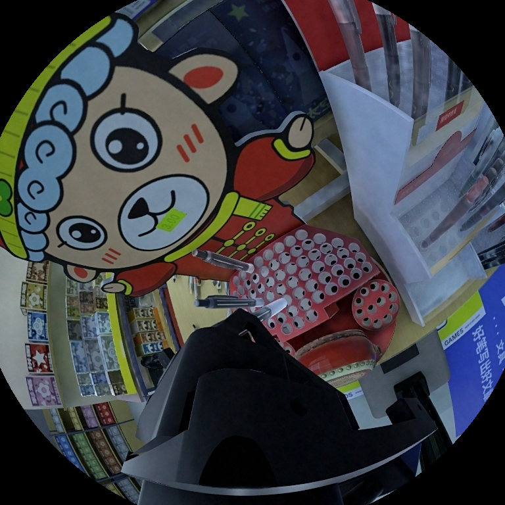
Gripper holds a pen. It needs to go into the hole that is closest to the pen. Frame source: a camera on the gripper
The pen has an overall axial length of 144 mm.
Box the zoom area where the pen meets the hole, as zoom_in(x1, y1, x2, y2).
zoom_in(250, 250, 350, 350)
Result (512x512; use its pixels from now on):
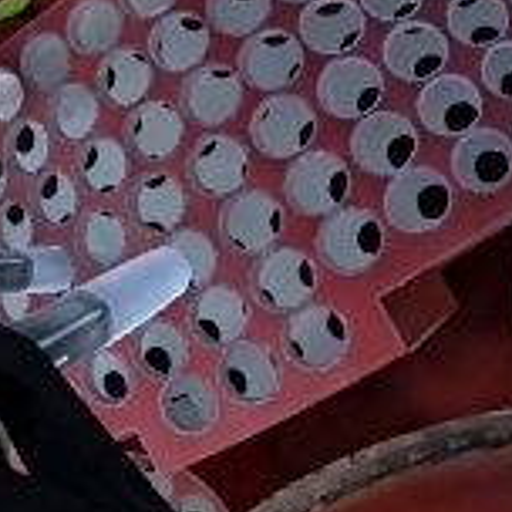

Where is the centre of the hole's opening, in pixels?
(187, 258)

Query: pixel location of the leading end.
(185, 260)

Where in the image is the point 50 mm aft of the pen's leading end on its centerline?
(99, 312)

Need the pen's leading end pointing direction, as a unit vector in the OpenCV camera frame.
[0.44, 0.06, 0.89]

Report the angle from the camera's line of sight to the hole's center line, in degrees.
21 degrees

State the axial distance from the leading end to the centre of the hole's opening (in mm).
9.1 mm

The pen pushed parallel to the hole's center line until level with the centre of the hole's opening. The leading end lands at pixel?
(200, 258)

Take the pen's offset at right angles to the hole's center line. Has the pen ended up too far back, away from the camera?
No

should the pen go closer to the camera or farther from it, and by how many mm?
farther from the camera, 3.1 mm

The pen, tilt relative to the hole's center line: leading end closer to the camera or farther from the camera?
Farther

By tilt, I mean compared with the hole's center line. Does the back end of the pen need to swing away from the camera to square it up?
Yes

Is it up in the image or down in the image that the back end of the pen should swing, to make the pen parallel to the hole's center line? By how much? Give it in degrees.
Up, 7 degrees
